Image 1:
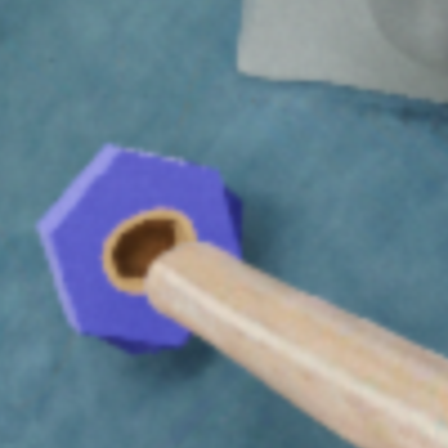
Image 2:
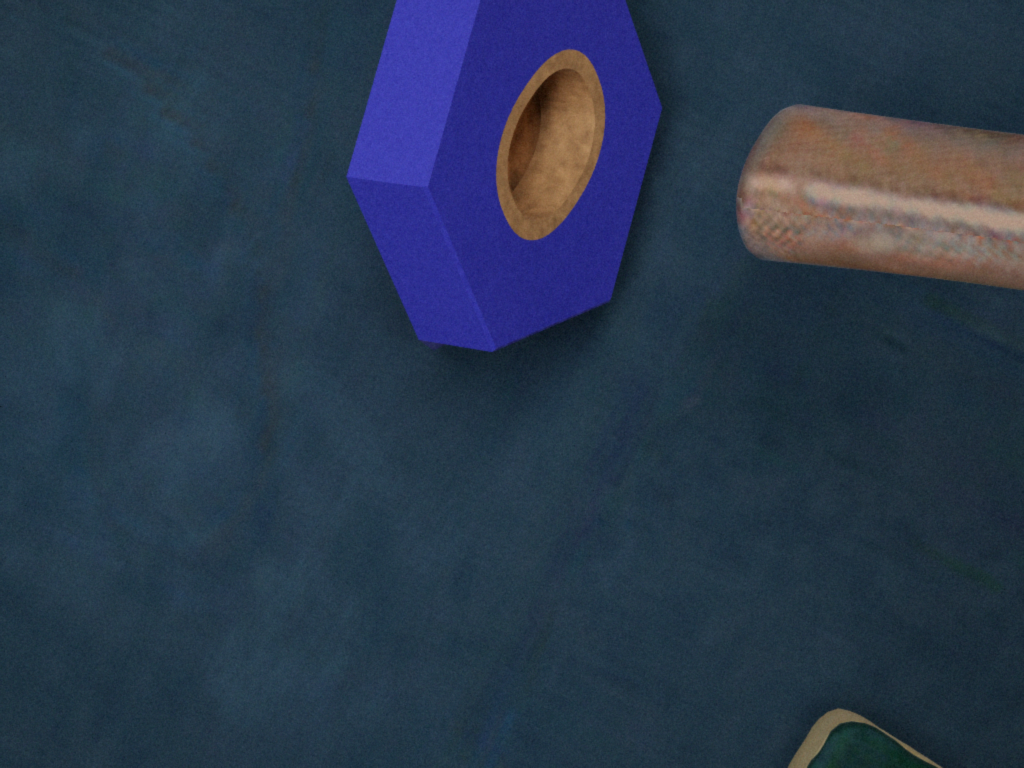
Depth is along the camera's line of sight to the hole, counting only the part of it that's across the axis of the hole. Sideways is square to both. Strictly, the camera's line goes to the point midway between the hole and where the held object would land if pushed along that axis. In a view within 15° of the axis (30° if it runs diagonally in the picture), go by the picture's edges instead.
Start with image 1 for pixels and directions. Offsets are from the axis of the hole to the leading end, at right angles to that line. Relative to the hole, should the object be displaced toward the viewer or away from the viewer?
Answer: Away from the viewer
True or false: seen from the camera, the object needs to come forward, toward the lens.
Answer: False
